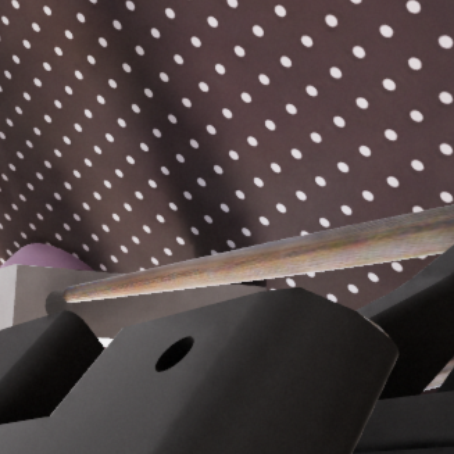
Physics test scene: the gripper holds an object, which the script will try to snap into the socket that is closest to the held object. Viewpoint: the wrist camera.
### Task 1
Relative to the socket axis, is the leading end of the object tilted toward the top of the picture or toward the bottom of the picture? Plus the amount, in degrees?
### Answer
1 degree up

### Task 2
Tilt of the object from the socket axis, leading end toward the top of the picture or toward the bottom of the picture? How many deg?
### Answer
1 degree up

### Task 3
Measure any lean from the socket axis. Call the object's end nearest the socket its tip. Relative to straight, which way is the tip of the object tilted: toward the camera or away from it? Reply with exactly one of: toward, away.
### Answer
away

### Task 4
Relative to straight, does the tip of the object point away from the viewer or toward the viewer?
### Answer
away

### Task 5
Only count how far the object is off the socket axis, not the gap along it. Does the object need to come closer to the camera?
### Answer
Yes.

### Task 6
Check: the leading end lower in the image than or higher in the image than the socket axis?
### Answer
Higher

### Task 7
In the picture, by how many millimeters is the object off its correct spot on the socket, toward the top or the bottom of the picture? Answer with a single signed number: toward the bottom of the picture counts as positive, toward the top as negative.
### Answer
-2.4 mm
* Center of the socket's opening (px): [58, 305]
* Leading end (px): [69, 294]
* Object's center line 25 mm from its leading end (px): [107, 287]
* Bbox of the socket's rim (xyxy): [45, 289, 72, 321]
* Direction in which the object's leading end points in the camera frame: [-0.58, 0.31, 0.76]
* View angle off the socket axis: 29 degrees
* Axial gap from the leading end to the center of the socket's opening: 0.39 cm
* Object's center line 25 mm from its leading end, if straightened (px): [112, 285]
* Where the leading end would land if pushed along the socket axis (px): [63, 295]
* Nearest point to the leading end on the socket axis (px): [64, 303]
